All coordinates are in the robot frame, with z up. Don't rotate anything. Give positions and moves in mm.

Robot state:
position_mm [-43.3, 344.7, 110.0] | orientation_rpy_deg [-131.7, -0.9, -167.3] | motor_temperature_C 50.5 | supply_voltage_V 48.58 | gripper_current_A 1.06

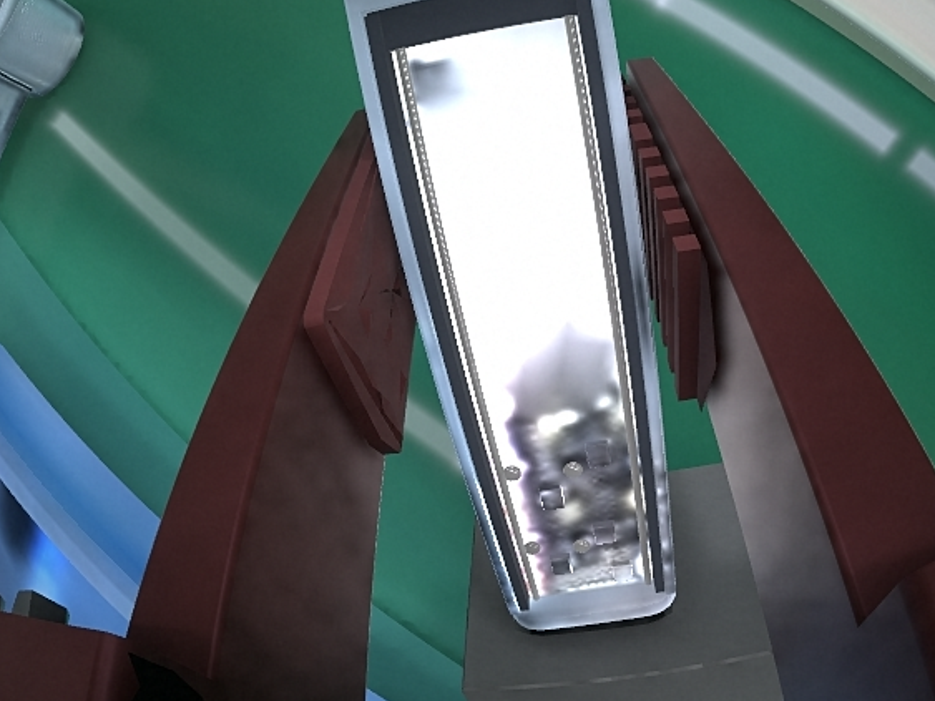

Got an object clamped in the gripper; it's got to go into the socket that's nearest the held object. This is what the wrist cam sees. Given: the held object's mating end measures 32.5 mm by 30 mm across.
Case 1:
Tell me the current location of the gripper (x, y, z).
[-43.3, 344.7, 110.0]

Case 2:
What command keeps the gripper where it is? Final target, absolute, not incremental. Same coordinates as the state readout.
[-43.3, 344.7, 110.0]
